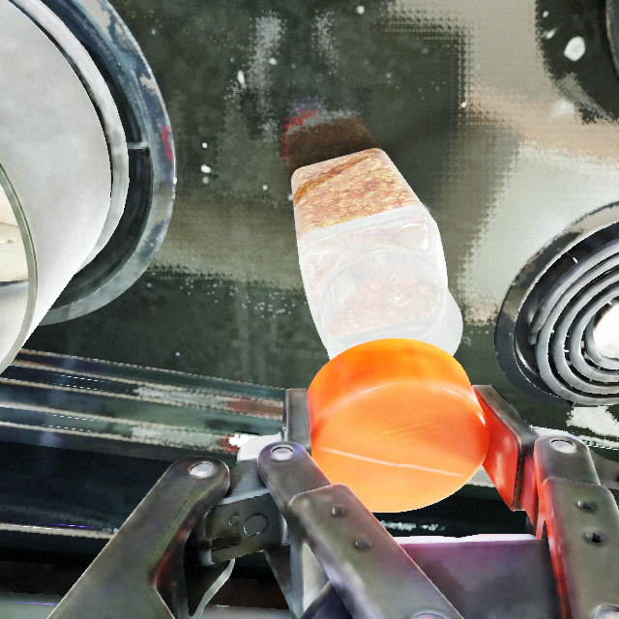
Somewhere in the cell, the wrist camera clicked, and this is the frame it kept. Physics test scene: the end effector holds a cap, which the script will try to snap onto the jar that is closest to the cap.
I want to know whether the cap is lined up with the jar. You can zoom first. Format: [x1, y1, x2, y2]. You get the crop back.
[240, 250, 510, 520]
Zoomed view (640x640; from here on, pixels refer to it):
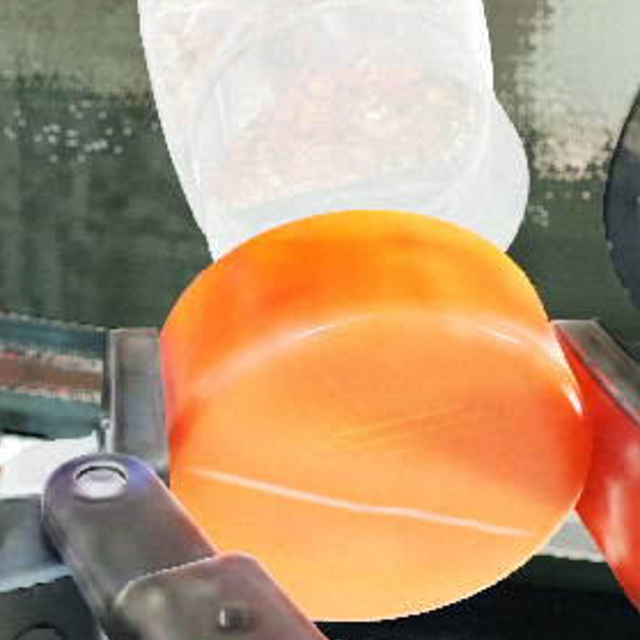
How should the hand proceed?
Shift the cap 10 mm right and 8 mm towards the camera. Then push it straight on.
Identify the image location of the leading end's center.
(347, 368)
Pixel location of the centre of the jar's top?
(367, 210)
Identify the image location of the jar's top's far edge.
(402, 326)
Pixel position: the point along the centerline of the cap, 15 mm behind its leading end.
(367, 446)
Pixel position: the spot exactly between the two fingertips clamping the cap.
(345, 378)
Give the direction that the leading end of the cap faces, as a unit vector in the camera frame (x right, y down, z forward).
[-0.04, -0.52, 0.85]
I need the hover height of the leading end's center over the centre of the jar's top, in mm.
24
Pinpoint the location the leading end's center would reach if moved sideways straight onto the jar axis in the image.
(403, 310)
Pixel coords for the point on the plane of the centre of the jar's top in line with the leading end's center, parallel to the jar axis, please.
(318, 264)
